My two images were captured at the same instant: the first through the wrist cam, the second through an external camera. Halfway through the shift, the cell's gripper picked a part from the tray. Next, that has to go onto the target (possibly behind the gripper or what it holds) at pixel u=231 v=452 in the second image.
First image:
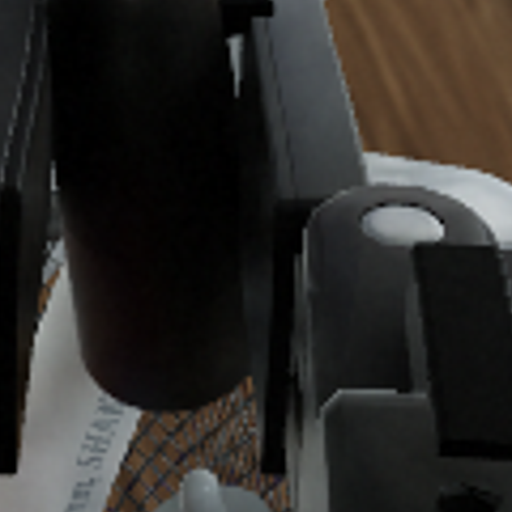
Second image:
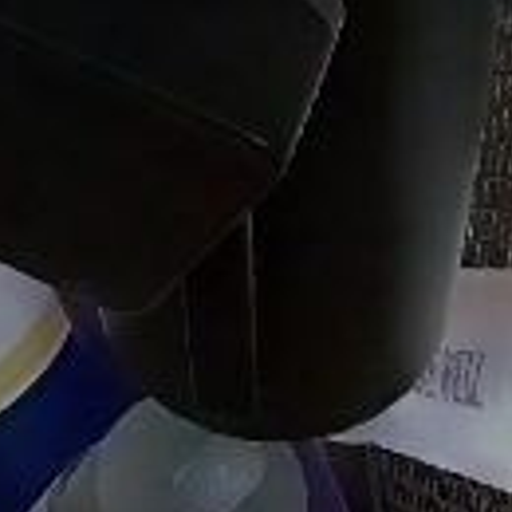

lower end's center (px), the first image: (173, 331)
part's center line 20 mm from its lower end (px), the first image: (155, 192)
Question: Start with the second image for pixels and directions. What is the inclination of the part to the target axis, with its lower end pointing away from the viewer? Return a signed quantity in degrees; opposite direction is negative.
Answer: 1
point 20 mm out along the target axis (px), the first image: (177, 362)
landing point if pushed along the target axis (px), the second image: (264, 460)
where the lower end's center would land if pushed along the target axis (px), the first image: (195, 462)
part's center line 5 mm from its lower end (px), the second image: (278, 231)
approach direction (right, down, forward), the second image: [-0.05, 0.56, 0.83]
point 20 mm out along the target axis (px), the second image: (236, 291)
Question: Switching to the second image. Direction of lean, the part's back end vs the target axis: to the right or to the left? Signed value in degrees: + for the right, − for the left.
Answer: 0
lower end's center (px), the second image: (275, 279)
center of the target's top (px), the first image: (197, 480)
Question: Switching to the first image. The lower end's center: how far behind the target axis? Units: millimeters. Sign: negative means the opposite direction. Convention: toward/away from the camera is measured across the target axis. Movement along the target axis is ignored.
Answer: 2.1
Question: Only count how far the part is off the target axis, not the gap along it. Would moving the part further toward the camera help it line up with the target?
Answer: Yes
